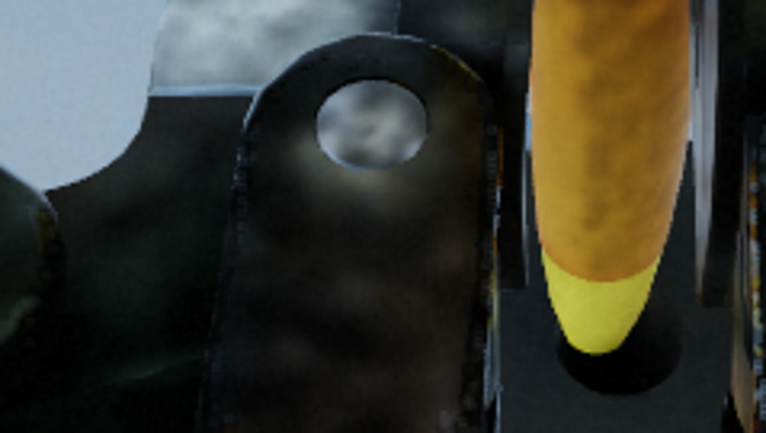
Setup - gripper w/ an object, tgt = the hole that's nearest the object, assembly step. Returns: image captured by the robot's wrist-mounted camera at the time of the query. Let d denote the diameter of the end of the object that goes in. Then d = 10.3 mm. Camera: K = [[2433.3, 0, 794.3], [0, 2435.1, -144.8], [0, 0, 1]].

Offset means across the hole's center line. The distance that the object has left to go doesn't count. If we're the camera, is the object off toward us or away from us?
toward us
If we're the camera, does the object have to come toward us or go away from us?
away from us
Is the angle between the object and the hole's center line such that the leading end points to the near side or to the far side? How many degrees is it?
1 deg to the near side
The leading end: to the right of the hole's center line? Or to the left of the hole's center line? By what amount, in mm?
2.0 mm left
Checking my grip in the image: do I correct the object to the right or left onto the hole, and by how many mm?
Right, 2.0 mm
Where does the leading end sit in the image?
(596, 328)
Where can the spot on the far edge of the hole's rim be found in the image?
(623, 279)
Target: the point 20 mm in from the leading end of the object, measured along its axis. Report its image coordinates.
(604, 188)
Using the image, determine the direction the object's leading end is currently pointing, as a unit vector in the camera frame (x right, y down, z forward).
[-0.09, 0.67, 0.74]
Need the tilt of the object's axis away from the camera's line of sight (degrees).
31
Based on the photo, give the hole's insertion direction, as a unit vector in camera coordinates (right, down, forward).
[-0.09, 0.66, 0.75]
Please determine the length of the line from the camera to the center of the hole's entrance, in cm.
21.1 cm
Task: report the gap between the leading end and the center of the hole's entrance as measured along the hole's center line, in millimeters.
8.8
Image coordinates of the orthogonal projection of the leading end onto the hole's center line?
(623, 281)
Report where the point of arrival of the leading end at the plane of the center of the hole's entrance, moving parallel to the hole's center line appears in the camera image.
(593, 383)
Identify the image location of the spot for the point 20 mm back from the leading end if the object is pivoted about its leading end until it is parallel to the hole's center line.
(603, 190)
